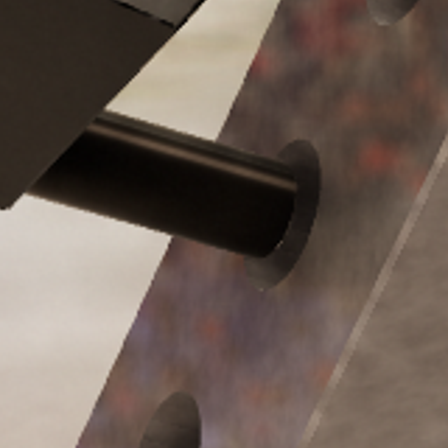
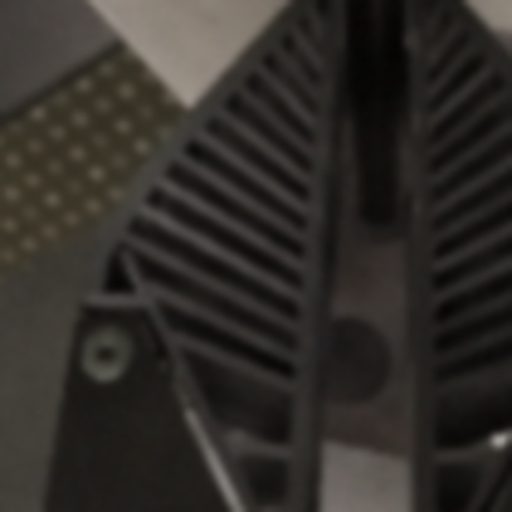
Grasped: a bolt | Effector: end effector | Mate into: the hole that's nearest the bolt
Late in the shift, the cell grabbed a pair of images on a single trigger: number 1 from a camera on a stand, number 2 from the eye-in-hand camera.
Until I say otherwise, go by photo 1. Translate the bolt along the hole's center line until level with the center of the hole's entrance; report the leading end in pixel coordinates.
(281, 213)
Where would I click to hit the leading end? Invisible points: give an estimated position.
(273, 211)
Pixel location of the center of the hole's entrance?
(281, 214)
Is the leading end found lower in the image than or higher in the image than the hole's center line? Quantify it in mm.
0.1 mm higher
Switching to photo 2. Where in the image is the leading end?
(378, 202)
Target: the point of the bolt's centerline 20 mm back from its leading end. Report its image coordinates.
(377, 131)
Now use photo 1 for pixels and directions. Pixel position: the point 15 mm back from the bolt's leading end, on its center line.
(120, 167)
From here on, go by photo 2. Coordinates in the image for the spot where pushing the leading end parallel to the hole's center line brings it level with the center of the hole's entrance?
(378, 205)
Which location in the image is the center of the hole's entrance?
(377, 204)
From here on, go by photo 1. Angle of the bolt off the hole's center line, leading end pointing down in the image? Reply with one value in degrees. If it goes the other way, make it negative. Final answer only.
-0.8
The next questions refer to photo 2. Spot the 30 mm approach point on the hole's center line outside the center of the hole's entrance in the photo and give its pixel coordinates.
(392, 95)
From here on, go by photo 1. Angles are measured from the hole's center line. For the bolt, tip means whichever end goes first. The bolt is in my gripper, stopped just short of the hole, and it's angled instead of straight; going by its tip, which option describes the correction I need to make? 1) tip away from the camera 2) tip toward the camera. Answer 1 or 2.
2
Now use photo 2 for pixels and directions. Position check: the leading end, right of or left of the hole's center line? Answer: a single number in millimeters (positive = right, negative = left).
0.1
